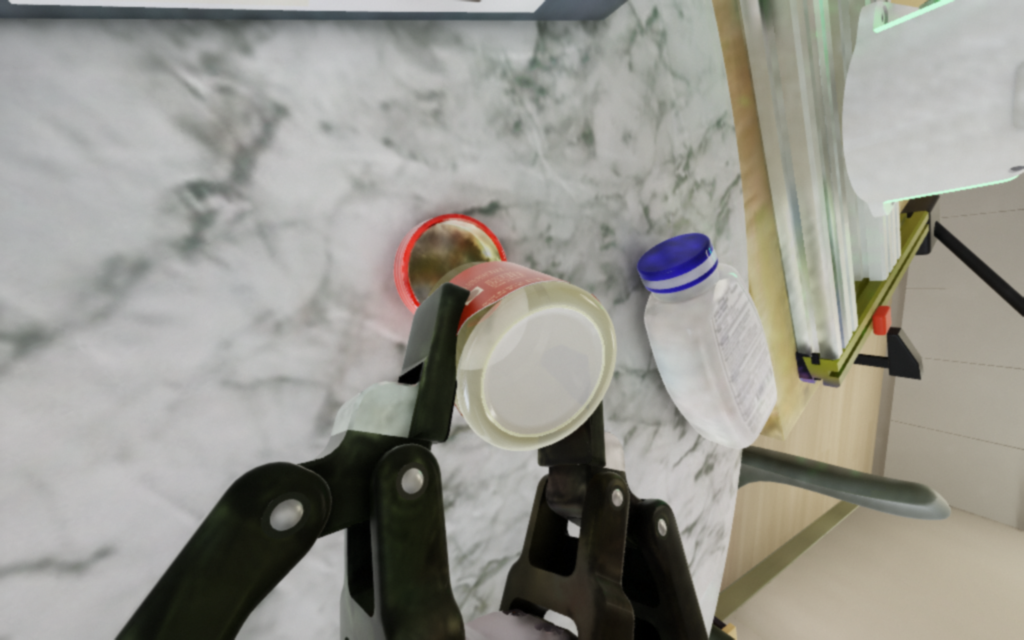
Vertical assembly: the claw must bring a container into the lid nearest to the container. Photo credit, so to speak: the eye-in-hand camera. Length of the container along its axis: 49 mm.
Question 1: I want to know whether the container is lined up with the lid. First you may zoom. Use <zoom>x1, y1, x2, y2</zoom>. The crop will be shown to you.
<zoom>340, 120, 700, 480</zoom>
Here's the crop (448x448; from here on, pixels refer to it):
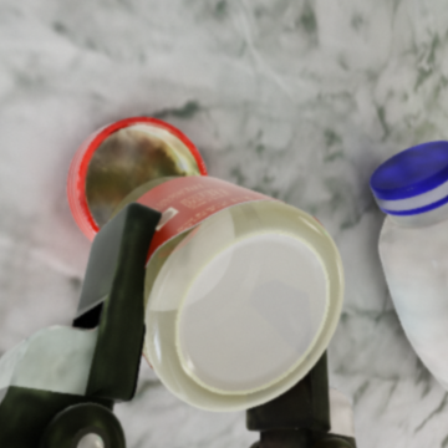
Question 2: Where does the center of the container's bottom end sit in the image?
(172, 246)
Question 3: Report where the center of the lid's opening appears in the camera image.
(149, 189)
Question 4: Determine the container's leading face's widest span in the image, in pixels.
140
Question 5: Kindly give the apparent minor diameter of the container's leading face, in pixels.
126
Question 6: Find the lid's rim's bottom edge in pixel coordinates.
(147, 254)
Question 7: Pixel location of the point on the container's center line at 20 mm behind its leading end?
(200, 269)
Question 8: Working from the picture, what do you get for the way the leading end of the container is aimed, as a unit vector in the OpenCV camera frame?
[-0.43, -0.29, 0.86]
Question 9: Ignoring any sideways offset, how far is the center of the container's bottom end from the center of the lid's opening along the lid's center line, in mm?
13.5 mm
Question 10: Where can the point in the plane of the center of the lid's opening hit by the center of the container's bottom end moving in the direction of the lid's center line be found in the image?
(152, 243)
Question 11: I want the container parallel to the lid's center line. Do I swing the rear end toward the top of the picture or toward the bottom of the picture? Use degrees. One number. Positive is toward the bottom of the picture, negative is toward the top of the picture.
-12
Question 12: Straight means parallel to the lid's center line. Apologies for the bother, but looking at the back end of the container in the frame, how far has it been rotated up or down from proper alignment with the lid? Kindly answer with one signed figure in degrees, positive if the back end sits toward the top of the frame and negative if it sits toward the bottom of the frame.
-12°
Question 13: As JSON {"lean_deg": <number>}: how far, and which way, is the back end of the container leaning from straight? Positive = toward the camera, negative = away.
{"lean_deg": 6}
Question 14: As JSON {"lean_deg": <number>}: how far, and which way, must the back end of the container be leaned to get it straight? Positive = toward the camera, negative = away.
{"lean_deg": -6}
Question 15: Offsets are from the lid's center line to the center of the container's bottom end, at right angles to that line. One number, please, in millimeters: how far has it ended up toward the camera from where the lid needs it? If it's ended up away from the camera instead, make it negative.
-1.5 mm
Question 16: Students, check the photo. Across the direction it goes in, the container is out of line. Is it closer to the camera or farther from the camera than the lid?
Farther
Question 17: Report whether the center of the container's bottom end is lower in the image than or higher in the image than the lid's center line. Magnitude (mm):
16.6 mm lower
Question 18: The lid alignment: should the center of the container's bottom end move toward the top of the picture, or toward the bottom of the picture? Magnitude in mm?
16.6 mm up
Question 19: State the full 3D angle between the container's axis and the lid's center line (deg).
14
